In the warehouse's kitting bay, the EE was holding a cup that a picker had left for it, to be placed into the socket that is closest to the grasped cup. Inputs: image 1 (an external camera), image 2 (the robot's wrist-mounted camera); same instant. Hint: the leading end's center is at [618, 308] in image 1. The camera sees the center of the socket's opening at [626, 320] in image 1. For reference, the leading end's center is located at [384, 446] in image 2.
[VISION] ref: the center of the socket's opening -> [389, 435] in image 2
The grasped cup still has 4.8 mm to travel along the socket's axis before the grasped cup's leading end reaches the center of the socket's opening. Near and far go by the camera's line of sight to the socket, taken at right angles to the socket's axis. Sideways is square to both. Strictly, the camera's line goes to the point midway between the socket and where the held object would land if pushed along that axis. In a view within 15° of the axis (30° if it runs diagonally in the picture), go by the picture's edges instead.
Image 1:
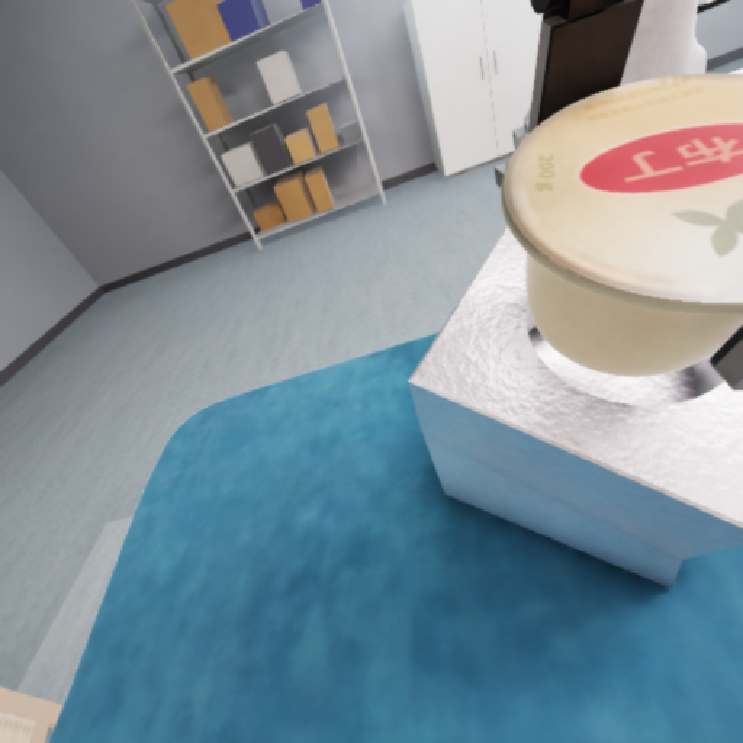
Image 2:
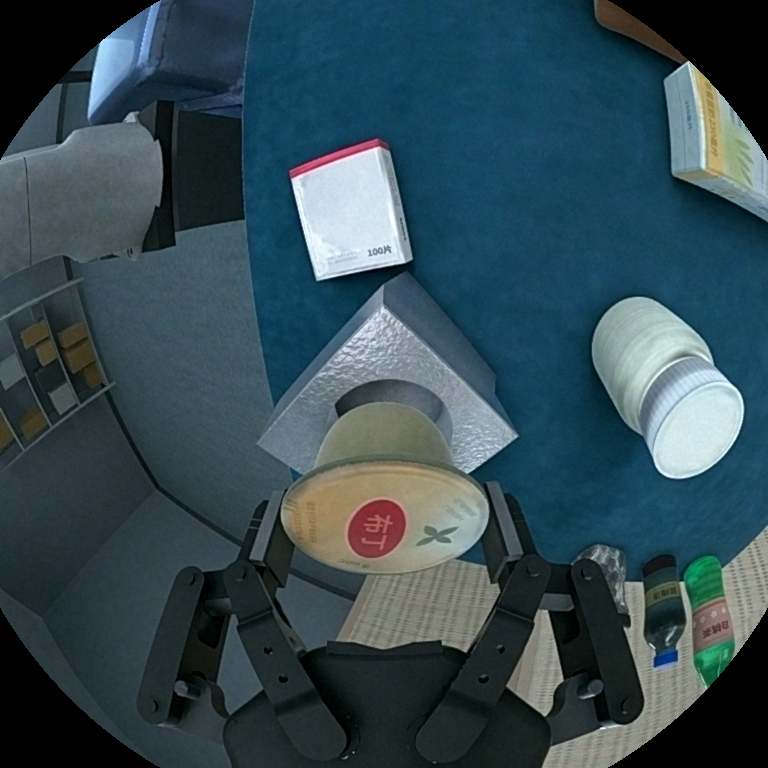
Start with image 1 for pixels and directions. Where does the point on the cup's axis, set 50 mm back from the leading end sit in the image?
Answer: [685, 166]
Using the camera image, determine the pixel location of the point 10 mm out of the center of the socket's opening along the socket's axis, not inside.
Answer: [636, 301]
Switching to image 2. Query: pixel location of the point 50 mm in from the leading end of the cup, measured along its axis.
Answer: [385, 534]
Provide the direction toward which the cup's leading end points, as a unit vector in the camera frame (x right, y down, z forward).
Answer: [-0.01, -0.50, 0.87]
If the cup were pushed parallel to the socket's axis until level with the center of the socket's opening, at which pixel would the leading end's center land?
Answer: [384, 440]
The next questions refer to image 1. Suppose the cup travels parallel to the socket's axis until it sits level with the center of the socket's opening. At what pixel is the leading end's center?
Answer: [614, 317]
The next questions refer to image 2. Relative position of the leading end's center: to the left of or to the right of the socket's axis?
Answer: Left
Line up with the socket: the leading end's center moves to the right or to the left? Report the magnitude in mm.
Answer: Right, 2.7 mm
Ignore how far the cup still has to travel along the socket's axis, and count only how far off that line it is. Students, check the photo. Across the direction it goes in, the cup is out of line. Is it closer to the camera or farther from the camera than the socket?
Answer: Farther
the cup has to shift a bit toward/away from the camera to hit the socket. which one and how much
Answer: toward, 2.7 mm
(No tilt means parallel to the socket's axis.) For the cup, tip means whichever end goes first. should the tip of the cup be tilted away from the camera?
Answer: yes
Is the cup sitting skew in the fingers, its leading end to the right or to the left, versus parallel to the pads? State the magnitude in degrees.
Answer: Left, 1 degree
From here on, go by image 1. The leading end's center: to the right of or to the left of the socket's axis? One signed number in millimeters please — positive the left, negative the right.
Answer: +3.8
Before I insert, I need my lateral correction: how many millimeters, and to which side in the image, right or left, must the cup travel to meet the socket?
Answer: 3.8 mm, right
